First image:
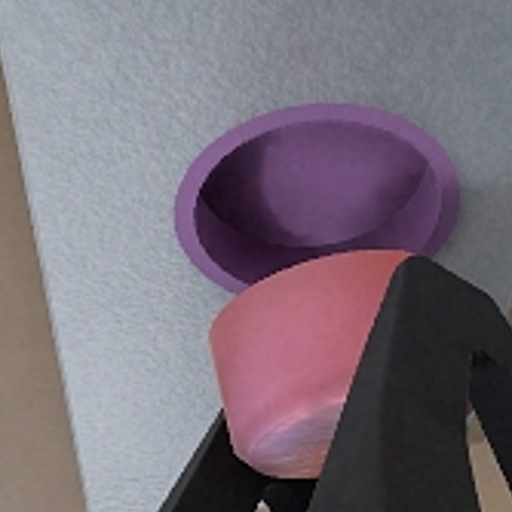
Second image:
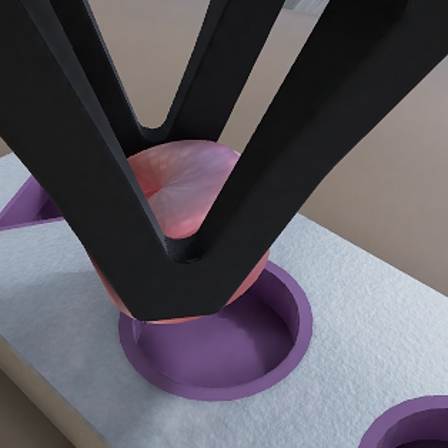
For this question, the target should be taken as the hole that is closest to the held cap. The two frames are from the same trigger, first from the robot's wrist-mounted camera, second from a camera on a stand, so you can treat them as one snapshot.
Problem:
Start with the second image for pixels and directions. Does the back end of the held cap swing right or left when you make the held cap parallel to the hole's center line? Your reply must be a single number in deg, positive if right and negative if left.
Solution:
15

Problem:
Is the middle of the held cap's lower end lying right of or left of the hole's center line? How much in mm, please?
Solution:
Left, 5.7 mm

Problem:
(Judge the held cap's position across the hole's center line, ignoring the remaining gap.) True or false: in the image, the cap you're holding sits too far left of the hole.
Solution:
True

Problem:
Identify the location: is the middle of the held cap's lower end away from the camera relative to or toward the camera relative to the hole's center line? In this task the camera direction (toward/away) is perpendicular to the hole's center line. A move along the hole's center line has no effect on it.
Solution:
Away

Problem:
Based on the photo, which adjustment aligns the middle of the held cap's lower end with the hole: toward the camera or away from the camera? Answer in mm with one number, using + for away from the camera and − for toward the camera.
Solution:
-4.5
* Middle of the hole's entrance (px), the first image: [319, 215]
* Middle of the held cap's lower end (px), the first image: [329, 316]
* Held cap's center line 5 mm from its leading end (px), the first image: [339, 348]
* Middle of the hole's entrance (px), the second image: [217, 315]
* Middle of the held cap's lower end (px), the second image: [188, 256]
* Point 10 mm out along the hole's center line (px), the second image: [218, 280]
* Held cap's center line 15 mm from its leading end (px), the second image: [165, 196]
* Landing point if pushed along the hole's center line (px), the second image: [188, 298]
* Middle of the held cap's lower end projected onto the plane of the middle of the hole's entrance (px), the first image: [320, 252]
